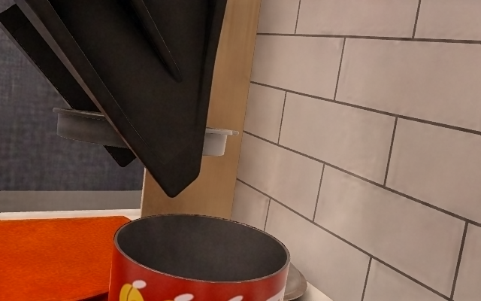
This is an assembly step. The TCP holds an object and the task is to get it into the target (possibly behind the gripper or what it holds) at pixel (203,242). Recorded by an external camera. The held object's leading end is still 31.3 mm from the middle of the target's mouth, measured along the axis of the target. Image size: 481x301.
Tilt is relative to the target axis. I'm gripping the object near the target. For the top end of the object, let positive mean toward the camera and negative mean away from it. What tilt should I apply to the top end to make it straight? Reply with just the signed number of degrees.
7
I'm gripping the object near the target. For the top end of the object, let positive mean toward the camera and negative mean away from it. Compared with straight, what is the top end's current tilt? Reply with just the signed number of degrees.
-7
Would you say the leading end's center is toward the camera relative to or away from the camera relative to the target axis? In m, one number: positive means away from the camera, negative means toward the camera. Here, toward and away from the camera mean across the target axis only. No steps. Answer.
0.0117
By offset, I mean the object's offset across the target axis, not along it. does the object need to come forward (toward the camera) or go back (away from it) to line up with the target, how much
forward, 11.7 mm
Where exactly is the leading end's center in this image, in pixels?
(142, 145)
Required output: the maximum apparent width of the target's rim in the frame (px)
170
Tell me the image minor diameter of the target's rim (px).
63
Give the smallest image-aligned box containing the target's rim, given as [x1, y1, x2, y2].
[117, 215, 286, 281]
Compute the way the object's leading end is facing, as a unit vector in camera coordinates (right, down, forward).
[-0.13, 0.99, 0.05]
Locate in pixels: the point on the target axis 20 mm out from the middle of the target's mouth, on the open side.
(210, 190)
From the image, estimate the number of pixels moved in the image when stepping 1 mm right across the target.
2.7
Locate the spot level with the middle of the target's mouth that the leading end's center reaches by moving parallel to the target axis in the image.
(134, 224)
